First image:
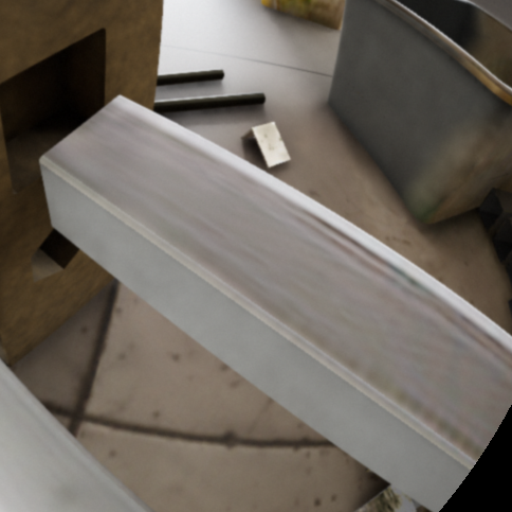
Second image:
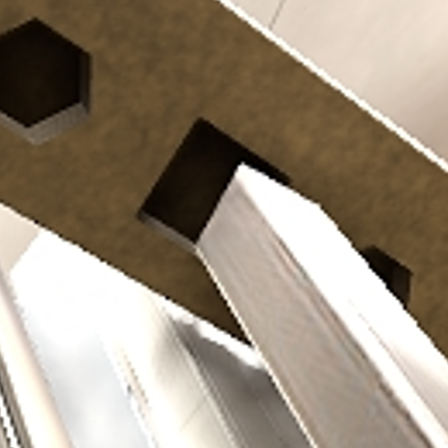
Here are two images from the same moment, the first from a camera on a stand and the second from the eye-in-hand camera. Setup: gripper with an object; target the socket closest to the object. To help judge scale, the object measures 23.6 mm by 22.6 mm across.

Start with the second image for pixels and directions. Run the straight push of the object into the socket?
Not yet. Roll the object 5° clockwise, as seen from its rear end. Shift the object 8.3 mm left and 6.3 mm up in the image. Then push it straight in.
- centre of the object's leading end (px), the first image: (86, 163)
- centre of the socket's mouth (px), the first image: (60, 112)
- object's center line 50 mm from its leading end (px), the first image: (293, 302)
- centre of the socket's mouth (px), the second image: (214, 198)
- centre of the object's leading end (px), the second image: (258, 227)
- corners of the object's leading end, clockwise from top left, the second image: (241, 162), (320, 207), (273, 289), (194, 248)
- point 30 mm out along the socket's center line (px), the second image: (245, 240)
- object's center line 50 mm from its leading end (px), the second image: (311, 303)
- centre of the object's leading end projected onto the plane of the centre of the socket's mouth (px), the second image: (250, 218)
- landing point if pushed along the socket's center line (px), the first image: (63, 148)
